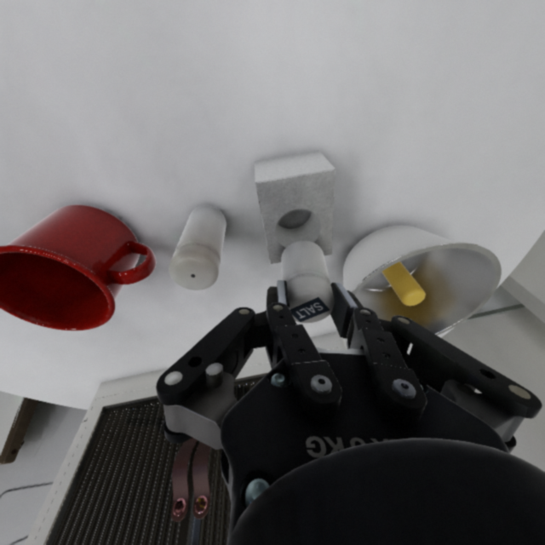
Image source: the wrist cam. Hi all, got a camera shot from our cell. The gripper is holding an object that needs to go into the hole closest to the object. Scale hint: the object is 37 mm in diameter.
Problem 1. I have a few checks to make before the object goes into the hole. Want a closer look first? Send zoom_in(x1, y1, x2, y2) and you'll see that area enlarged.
zoom_in(220, 180, 390, 350)
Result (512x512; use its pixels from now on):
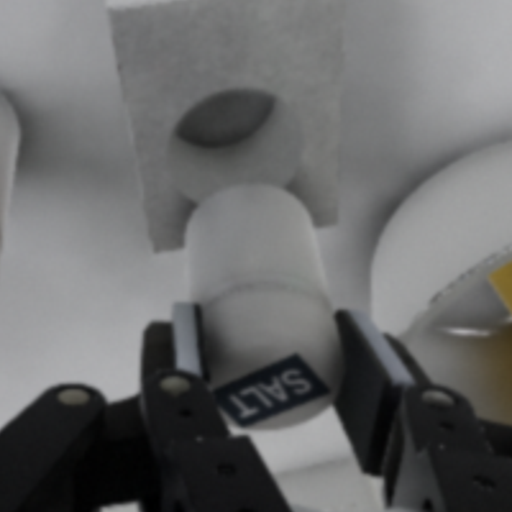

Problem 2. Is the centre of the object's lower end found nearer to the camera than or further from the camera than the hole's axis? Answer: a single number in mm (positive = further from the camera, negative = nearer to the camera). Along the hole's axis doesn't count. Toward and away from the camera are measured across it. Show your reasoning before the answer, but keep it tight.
Leading end at x=247, y=231, hole at x=235, y=152
Gap along the axis ≈ 6.2 mm
Pushed straight in, it lands at x=244, y=219
Its miss has a component of 65.9 px further from the camera
Scale that way ≈ 2.84 px/mm
Offset = 65.9 / 2.84 = 23.2 mm
Final answer: +23.2

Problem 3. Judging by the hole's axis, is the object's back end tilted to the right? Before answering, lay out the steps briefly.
Leading end at x=247, y=231
50 mm back along its center line: x=263, y=359
If it were straight, that would be at x=283, y=355
The difference has a component of 19.9 px to the left
At about 4.18 px/mm, that's 19.9 / 4.18 = 4.8 mm
Its back end leans asin(4.8 / 50) = 6° that way, so its leading end points to the right
Final answer: no
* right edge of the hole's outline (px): x=303, y=131
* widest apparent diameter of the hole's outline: 140 px
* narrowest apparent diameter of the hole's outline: 118 px
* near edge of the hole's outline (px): x=217, y=92
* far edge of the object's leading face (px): x=260, y=275
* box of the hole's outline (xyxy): [166, 88, 304, 209]
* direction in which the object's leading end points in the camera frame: [0.02, -0.67, 0.74]
